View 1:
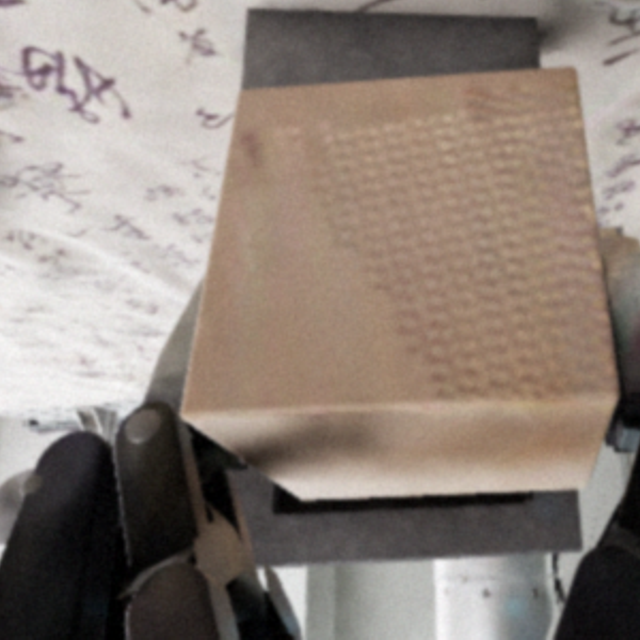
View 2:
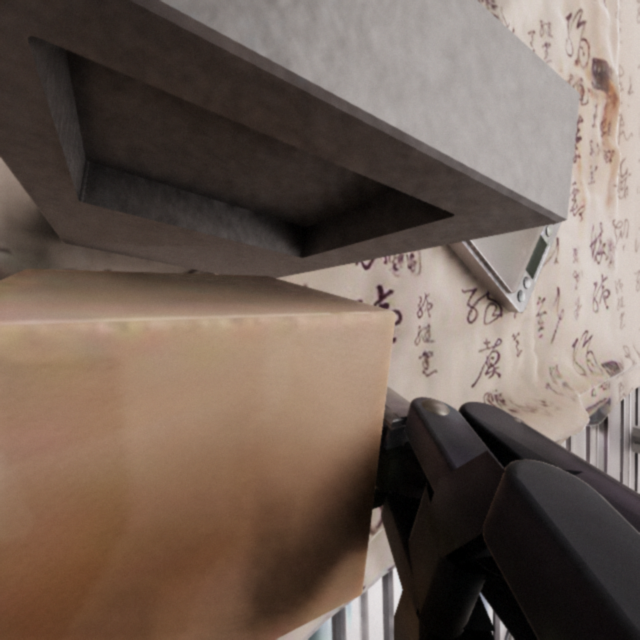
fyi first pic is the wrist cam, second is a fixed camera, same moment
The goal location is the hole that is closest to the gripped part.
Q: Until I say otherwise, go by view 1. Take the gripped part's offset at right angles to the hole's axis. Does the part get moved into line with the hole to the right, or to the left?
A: left
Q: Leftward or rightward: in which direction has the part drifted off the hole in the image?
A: Rightward
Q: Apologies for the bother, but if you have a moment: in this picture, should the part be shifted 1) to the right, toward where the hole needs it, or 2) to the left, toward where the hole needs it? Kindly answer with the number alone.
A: 2
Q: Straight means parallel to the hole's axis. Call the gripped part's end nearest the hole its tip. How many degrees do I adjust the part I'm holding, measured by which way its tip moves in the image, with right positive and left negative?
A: -10°
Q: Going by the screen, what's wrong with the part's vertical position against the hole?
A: It's high
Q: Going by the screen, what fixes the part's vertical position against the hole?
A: Bring it lower
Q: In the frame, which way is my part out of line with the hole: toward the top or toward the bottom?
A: top
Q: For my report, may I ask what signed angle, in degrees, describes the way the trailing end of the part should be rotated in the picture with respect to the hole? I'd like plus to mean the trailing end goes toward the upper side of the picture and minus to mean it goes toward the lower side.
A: -10°
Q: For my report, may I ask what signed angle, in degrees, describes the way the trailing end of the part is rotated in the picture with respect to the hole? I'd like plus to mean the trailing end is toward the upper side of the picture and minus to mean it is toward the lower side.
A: +10°
